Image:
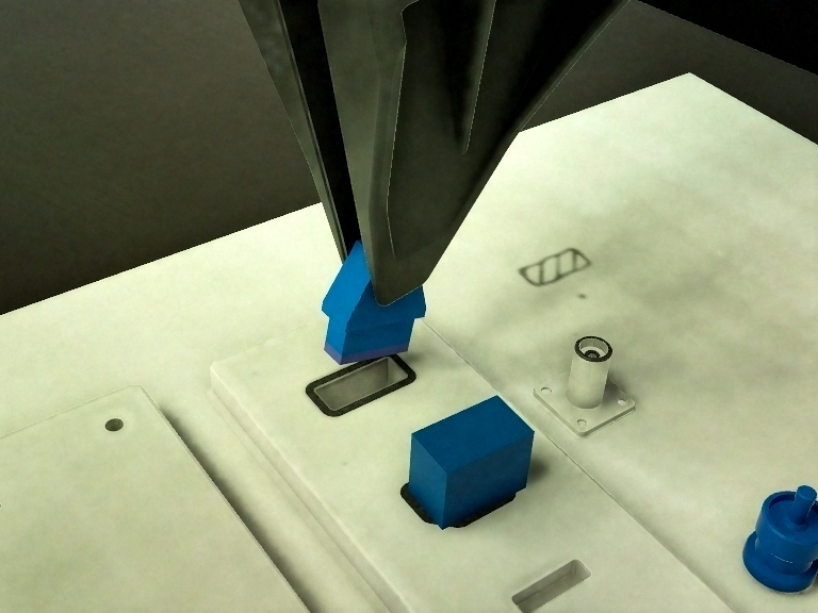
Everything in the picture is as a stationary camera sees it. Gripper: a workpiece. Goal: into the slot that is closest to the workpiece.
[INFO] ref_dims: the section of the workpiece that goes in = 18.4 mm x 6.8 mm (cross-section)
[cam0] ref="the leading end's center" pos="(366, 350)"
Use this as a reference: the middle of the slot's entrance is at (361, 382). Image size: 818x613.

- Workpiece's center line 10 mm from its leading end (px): (373, 311)
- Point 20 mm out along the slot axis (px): (362, 314)
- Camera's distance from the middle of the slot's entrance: 25.3 cm
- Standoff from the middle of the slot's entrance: 6.4 mm
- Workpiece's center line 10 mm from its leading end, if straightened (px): (366, 316)
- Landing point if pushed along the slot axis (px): (365, 371)
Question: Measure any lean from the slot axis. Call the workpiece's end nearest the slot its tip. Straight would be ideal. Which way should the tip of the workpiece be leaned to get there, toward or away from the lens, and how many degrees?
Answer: Away from the lens, 11.4°
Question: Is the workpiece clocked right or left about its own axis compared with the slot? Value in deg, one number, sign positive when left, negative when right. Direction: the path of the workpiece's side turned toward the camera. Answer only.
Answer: +0.7
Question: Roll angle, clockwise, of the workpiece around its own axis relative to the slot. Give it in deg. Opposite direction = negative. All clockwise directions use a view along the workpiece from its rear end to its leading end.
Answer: +0.7
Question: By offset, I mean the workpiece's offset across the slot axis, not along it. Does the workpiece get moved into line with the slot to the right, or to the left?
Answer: left
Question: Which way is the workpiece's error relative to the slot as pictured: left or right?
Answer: Right
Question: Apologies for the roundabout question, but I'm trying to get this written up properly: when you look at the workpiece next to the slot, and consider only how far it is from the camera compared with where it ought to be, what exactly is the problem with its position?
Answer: It's too far from the camera
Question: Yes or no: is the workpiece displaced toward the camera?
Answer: No
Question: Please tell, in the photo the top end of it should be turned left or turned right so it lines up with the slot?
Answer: left
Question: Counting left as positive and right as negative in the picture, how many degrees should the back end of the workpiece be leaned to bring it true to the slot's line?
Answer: 8.5°
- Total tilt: 14.2°
